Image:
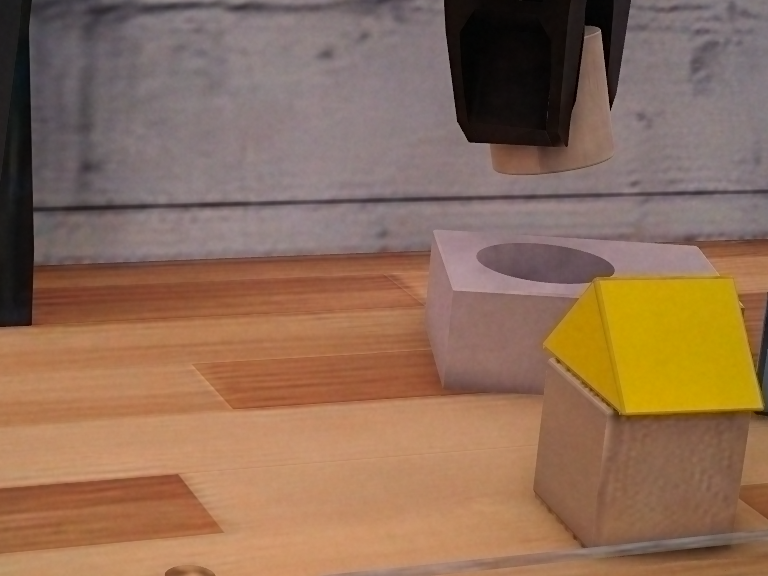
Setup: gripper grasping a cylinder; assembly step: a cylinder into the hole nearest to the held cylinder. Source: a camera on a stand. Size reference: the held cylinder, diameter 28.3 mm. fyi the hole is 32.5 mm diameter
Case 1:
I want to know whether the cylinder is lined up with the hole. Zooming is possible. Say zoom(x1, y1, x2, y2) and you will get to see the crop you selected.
zoom(390, 60, 680, 350)
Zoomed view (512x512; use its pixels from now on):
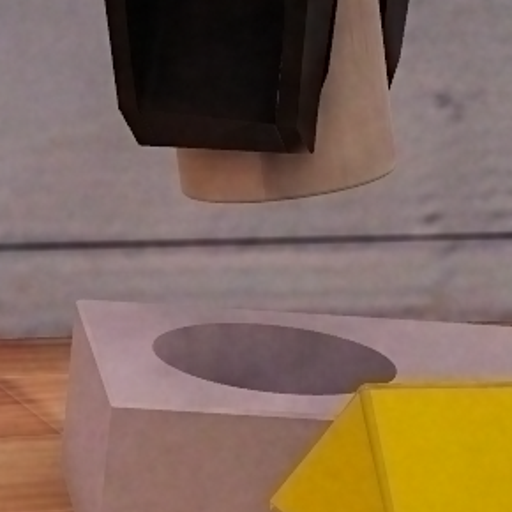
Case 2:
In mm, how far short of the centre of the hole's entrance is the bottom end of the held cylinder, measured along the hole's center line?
24 mm
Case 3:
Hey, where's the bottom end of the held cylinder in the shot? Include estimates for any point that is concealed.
[288, 179]
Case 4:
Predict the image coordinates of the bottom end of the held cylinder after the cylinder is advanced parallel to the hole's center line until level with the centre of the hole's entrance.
[269, 355]
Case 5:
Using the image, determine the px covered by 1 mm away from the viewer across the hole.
2.1
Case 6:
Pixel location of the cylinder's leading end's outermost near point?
[285, 201]
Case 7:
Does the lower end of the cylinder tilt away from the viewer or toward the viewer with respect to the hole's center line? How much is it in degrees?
2 degrees toward
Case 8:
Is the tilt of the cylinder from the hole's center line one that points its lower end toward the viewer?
yes
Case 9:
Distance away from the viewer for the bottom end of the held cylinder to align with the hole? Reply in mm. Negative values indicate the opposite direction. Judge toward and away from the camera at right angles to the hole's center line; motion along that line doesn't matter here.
-1
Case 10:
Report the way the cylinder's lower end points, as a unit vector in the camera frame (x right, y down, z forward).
[0.14, 0.96, 0.24]
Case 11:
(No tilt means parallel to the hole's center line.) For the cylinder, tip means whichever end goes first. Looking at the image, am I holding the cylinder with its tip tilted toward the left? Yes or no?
No
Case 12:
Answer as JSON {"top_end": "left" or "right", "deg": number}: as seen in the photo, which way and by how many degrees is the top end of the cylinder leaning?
{"top_end": "left", "deg": 13}
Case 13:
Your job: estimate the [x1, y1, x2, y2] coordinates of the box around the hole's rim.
[153, 322, 396, 395]
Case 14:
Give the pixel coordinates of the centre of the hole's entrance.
[274, 357]
